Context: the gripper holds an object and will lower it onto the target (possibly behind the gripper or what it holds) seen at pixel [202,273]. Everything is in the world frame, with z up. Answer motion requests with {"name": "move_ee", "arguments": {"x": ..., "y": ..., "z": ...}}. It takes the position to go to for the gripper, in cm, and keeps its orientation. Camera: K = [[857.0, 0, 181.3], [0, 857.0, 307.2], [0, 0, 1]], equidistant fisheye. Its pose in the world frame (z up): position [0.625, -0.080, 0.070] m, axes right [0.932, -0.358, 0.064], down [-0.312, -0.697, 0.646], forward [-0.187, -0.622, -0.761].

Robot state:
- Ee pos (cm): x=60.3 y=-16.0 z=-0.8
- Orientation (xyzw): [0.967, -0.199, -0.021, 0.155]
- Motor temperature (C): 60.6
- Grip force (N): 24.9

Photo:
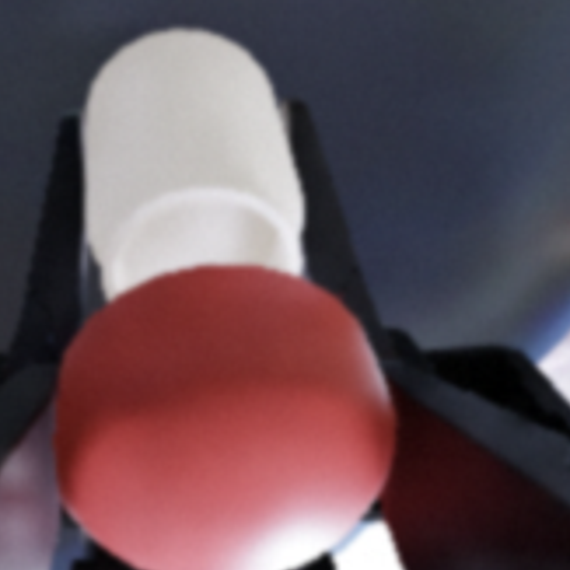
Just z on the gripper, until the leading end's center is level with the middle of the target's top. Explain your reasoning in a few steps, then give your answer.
Now at x=60.3 y=-16.0 z=-0.8
Move by x=0.0 y=0.0 z=-3.7
x: 60.3 + 0.0 = 60.3
y: -16.0 + 0.0 = -16.0
z: -0.8 - 3.7 = -4.5
Final answer: {"name": "move_ee", "arguments": {"x": 60.3, "y": -16.0, "z": -4.5}}
